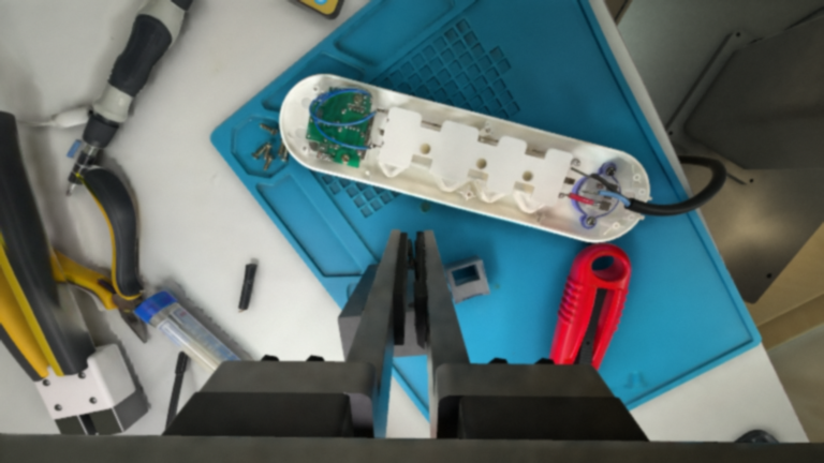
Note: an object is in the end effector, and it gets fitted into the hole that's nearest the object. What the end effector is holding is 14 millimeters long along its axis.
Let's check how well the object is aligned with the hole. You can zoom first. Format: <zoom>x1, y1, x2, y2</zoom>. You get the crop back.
<zoom>350, 210, 470, 330</zoom>
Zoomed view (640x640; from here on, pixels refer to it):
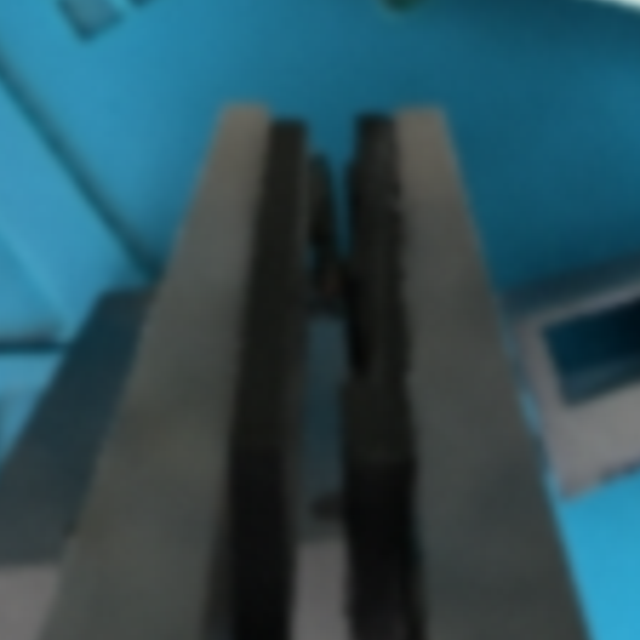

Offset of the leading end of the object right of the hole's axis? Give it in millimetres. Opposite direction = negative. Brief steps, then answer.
Leading end at (333, 317), hole at (349, 504)
Gap along the axis ≈ 15.8 mm
Pushed straight in, it lands at (353, 494)
Its miss has a component of 5.3 px right
Scale that way ≈ 11.83 px/mm
Offset = 5.3 / 11.83 = 0.4 mm
=> 0.4

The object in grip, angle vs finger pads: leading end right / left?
right

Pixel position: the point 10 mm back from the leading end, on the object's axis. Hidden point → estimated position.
(320, 201)

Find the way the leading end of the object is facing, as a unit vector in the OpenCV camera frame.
[0.11, 0.98, 0.19]

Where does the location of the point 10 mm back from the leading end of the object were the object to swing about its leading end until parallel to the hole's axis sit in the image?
(320, 201)
